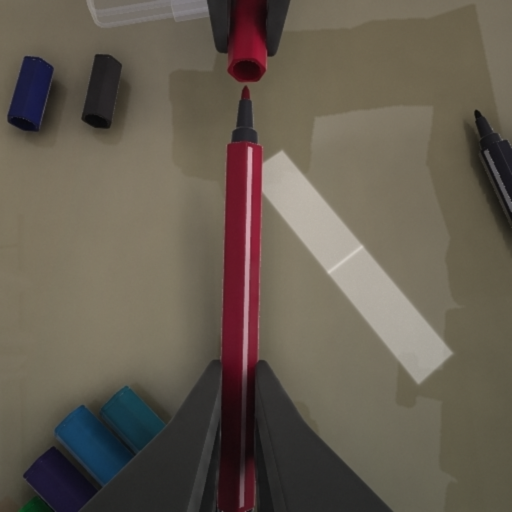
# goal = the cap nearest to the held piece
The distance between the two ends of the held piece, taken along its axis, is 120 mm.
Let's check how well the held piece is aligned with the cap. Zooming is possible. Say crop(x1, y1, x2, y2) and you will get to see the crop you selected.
crop(140, 0, 320, 180)
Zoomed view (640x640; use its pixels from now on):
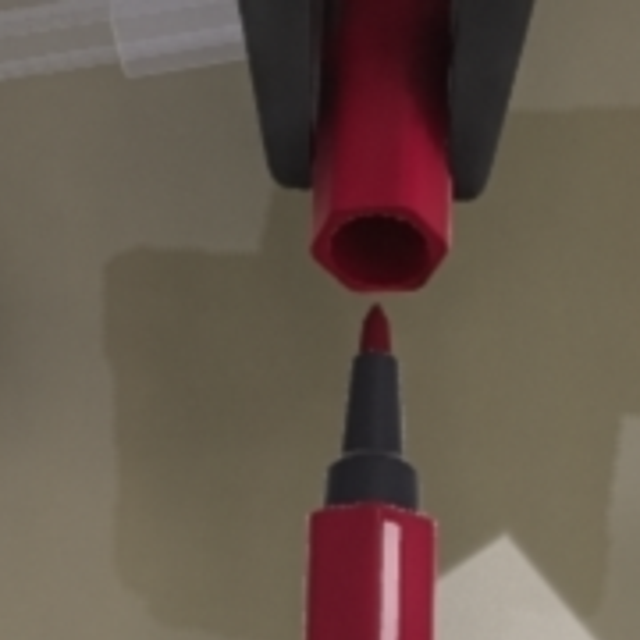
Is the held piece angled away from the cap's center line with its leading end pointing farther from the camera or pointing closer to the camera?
closer
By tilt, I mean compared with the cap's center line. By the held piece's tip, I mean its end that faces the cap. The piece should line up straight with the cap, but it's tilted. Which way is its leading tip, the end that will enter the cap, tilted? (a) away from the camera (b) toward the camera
b
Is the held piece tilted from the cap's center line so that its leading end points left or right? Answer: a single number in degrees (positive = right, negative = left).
-1
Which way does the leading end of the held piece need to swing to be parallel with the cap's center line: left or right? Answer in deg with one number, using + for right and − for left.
+1
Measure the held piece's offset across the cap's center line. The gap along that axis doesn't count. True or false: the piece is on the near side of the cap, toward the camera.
True
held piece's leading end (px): [376, 303]
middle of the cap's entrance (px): [379, 252]
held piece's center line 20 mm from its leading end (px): [370, 556]
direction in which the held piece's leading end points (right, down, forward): [0.02, -1.00, 0.03]
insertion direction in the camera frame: [0.03, -0.97, 0.22]
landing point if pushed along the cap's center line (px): [380, 218]
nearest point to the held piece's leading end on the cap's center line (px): [375, 335]
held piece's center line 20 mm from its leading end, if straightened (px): [366, 536]
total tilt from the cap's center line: 11°
